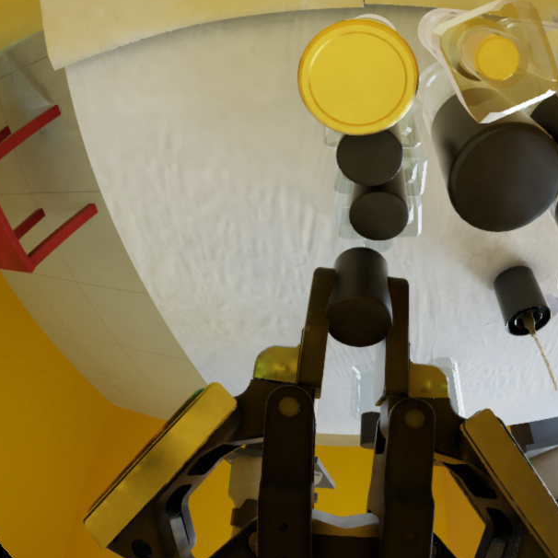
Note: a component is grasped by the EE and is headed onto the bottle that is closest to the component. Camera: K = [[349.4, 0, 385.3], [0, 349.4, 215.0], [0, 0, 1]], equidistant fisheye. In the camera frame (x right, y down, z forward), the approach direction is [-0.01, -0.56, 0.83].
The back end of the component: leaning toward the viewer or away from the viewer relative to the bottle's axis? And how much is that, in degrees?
Toward, 10°
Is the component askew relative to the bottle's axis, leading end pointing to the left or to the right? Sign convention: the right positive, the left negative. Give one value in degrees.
-1
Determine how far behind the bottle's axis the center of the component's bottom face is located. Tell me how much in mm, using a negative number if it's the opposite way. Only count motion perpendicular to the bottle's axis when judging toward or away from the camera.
-0.8
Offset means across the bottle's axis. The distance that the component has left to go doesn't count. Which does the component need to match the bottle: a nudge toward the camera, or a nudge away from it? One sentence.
It needs a nudge away from the camera.
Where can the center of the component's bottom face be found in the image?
(360, 271)
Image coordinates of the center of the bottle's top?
(378, 240)
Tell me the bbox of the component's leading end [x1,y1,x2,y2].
[333, 247, 388, 293]
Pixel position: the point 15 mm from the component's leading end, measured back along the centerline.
(359, 297)
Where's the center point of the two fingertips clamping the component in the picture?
(359, 286)
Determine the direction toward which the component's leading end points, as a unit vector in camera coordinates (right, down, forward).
[-0.04, -0.41, 0.91]
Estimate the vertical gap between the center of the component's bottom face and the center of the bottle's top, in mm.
18.4 mm
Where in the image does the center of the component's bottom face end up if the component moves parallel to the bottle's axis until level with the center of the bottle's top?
(362, 238)
